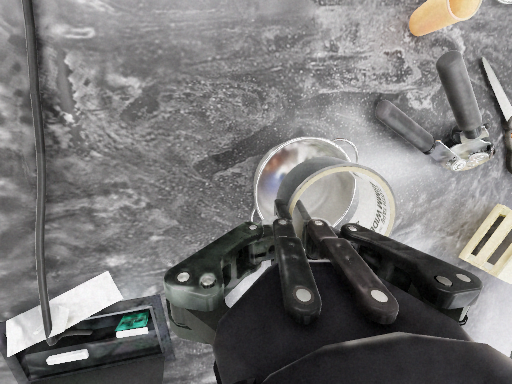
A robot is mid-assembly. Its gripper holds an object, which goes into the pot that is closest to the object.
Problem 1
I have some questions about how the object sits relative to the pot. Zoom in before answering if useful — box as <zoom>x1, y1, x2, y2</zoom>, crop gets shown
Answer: <zoom>230, 80, 410, 260</zoom>
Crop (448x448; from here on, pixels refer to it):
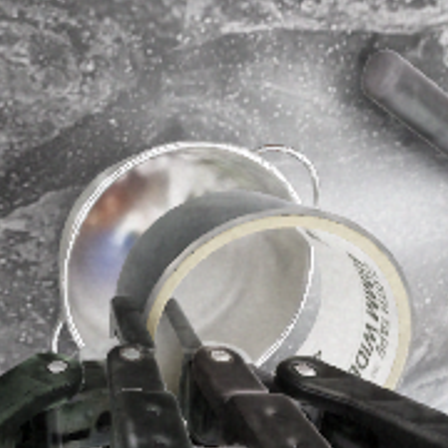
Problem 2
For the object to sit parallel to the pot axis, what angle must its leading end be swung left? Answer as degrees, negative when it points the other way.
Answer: 7.1
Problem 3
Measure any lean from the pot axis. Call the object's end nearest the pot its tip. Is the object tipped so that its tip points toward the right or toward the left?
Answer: Its tip points toward the right.
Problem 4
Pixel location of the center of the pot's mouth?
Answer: [191, 277]
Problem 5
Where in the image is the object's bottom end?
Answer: [224, 301]
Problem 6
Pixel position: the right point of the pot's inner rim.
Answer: [308, 272]
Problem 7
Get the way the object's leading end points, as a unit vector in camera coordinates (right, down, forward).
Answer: [-0.03, -0.27, 0.96]
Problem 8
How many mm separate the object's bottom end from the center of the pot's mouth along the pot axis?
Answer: 36 mm
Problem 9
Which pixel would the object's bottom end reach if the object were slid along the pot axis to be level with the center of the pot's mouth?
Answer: [190, 277]
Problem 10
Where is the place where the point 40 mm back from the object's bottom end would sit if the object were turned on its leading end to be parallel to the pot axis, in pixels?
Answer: [279, 339]
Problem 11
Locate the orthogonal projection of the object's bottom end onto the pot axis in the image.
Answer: [226, 301]
